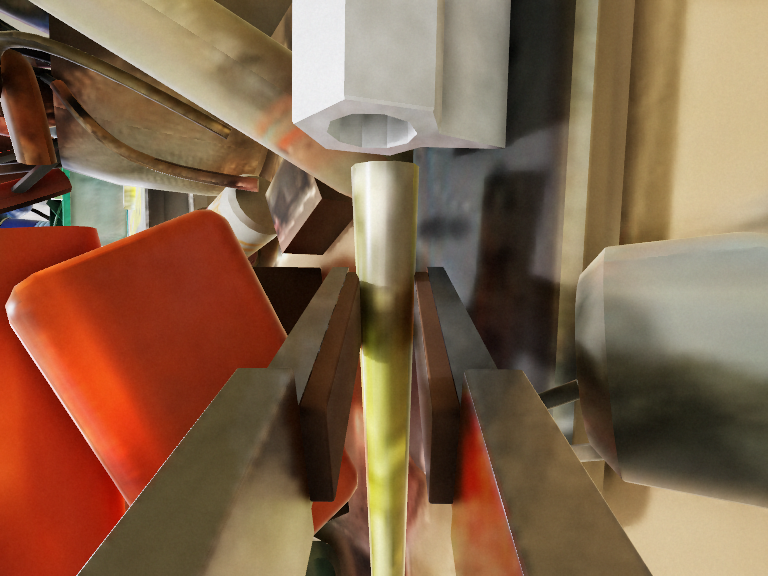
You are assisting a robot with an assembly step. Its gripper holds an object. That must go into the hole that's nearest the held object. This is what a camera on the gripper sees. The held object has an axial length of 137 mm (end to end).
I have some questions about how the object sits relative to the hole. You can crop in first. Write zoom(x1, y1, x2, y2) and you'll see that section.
zoom(190, 0, 620, 430)
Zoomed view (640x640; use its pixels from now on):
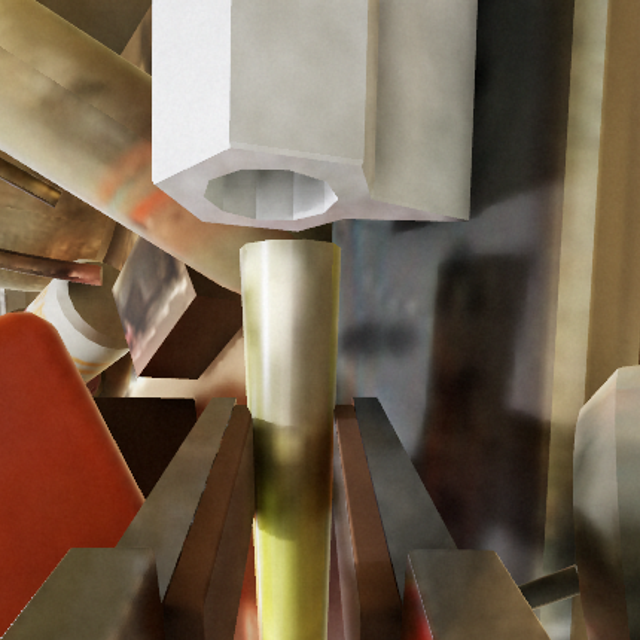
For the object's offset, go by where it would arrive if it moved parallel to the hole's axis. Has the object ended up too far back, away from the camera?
No
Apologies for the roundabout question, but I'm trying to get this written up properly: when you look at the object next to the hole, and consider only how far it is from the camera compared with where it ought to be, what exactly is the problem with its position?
It's too close to the camera
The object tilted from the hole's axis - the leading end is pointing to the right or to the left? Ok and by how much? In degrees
2 deg left
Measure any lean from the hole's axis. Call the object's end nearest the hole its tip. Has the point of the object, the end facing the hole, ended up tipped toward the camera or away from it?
Toward the camera
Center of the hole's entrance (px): (270,197)
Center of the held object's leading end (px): (290,248)
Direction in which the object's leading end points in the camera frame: [-0.01, -0.99, -0.17]
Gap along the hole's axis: 7.8 mm
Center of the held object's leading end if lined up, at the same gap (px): (269,252)
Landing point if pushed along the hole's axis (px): (291,192)
